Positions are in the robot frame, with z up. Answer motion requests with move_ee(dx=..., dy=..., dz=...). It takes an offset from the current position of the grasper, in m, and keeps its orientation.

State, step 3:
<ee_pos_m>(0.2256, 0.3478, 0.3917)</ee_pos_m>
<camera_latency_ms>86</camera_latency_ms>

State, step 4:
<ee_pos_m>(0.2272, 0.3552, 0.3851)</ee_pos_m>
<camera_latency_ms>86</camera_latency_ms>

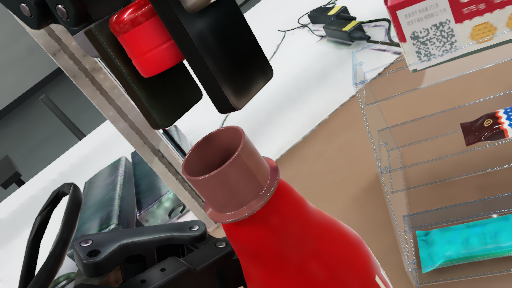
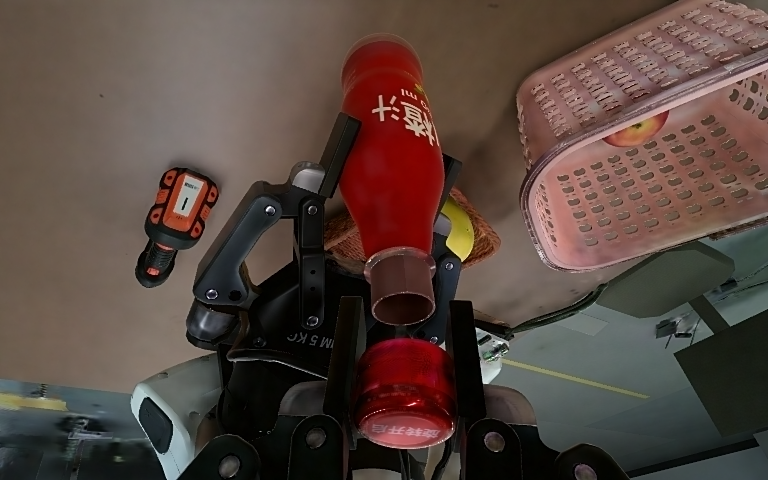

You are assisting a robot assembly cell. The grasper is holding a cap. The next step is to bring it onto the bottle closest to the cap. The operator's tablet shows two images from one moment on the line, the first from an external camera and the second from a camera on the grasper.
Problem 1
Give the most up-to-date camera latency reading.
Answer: 86 ms

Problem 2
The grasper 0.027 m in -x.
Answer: move_ee(dx=-0.0270, dy=0.0000, dz=0.0000)
